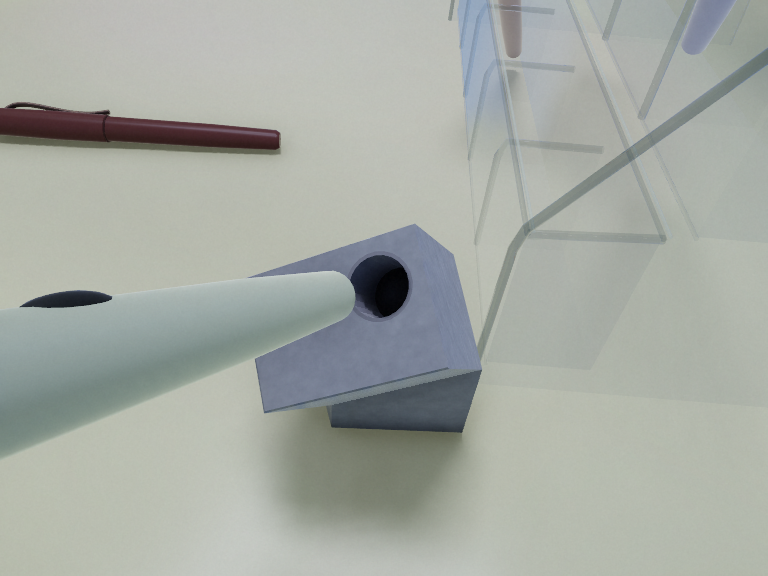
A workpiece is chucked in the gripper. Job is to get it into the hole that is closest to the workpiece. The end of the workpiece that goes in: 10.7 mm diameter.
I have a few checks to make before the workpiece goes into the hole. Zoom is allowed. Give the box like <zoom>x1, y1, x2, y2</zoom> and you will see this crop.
<zoom>150, 140, 430, 420</zoom>
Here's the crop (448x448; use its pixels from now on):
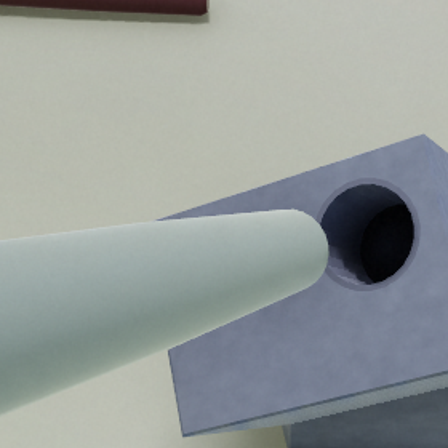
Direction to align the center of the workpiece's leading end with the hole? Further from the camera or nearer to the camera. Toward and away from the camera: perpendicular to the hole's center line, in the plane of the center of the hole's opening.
Further
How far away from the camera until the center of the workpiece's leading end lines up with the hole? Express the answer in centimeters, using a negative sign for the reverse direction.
0.3
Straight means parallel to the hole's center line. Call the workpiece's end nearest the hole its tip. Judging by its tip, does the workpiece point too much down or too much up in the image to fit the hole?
up
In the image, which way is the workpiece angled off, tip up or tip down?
Tip up
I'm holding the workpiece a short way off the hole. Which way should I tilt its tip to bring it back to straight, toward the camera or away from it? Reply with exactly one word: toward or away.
toward
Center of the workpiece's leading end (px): (296, 248)
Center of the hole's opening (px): (365, 234)
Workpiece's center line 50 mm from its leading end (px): (30, 316)
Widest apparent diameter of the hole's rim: 102 px
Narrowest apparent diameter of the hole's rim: 94 px
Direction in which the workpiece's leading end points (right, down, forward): [0.31, -0.09, 0.95]
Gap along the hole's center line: 2.8 cm
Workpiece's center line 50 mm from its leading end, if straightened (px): (16, 167)
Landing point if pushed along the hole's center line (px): (372, 270)
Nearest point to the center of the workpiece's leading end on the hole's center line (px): (288, 204)
